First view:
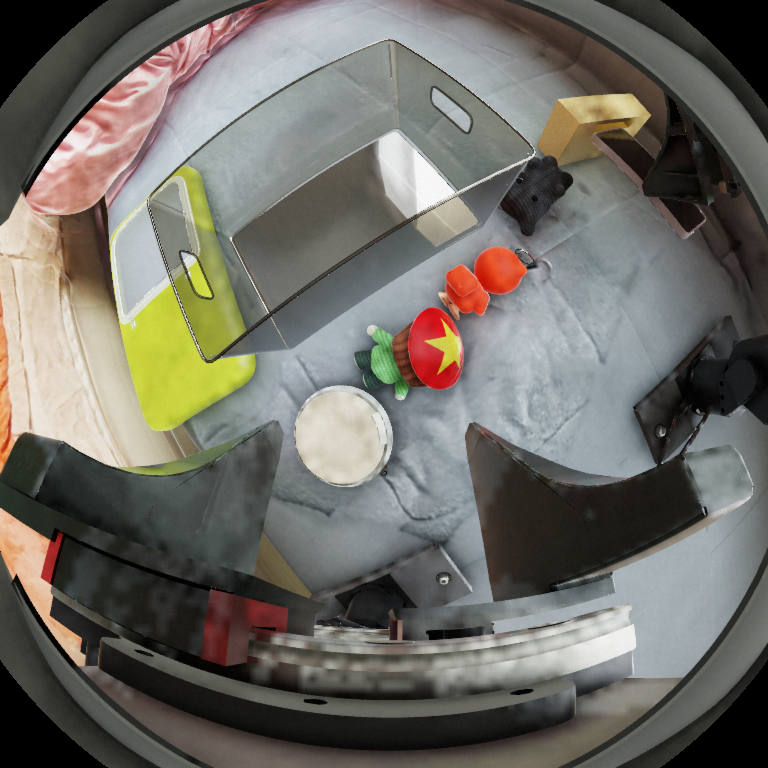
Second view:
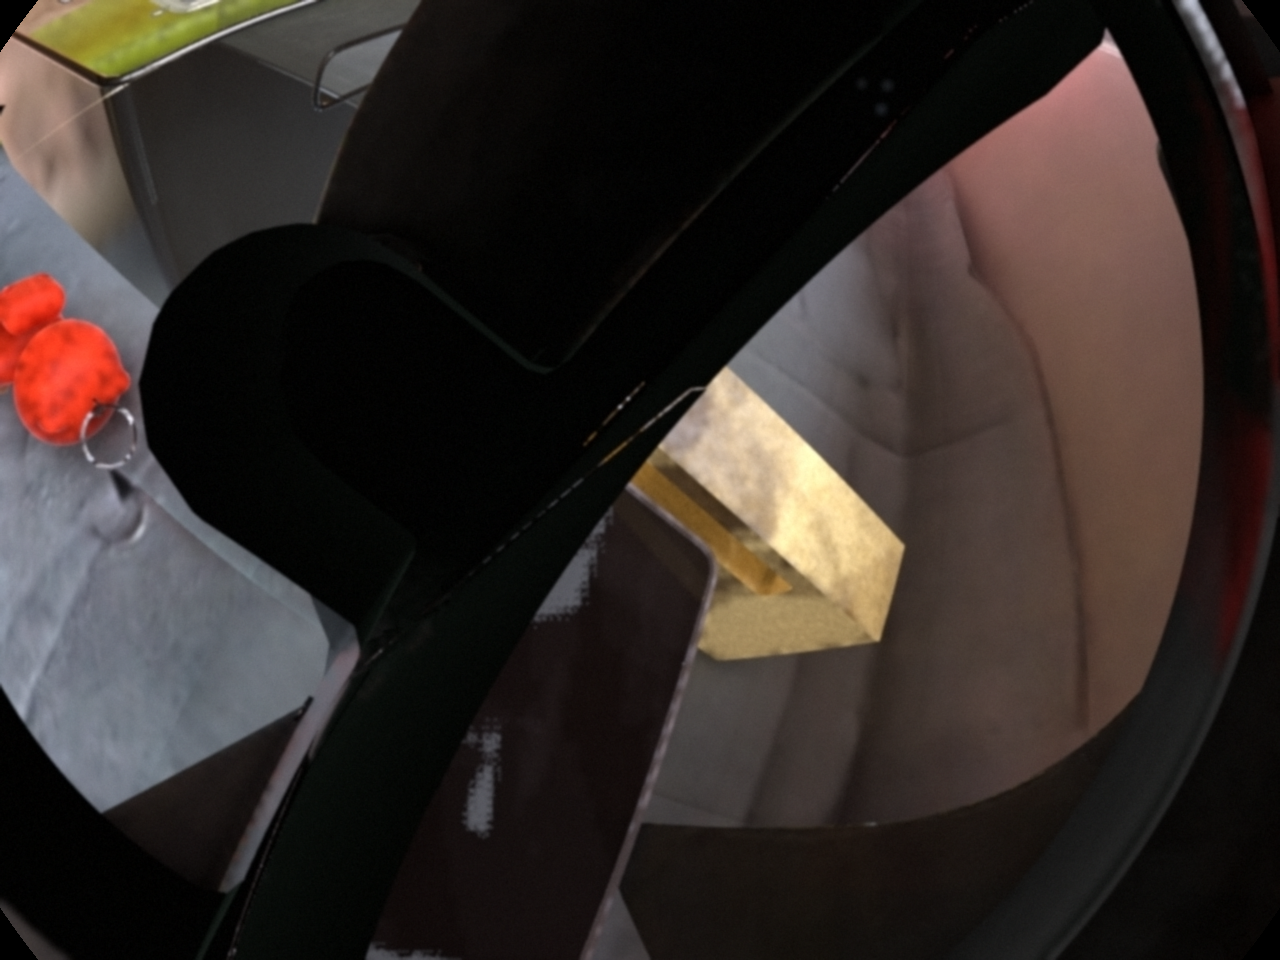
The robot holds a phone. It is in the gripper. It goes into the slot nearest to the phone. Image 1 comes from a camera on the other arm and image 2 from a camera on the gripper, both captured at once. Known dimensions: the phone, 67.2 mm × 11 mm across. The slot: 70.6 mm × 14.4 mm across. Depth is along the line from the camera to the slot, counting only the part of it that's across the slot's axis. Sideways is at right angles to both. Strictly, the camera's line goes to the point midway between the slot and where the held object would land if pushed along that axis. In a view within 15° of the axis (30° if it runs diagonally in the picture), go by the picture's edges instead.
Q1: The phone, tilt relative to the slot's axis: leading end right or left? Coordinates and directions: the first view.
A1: left
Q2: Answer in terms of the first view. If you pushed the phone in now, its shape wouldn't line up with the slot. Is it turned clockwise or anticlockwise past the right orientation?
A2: It's turned clockwise past it.
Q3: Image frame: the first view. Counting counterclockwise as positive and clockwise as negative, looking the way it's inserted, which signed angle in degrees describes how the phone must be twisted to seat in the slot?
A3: 6.3°
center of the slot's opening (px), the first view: (613, 126)
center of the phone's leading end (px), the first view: (605, 132)
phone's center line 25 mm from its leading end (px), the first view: (622, 147)
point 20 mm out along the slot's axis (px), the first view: (624, 139)
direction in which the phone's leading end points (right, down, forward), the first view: [-0.52, -0.84, 0.19]
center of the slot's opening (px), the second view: (686, 516)
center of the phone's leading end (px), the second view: (623, 490)
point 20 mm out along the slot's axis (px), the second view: (651, 576)
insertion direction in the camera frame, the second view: [0.47, -0.70, 0.54]
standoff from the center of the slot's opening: 4 mm
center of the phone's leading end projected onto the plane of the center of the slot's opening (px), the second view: (631, 478)
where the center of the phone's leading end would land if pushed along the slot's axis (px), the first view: (603, 129)
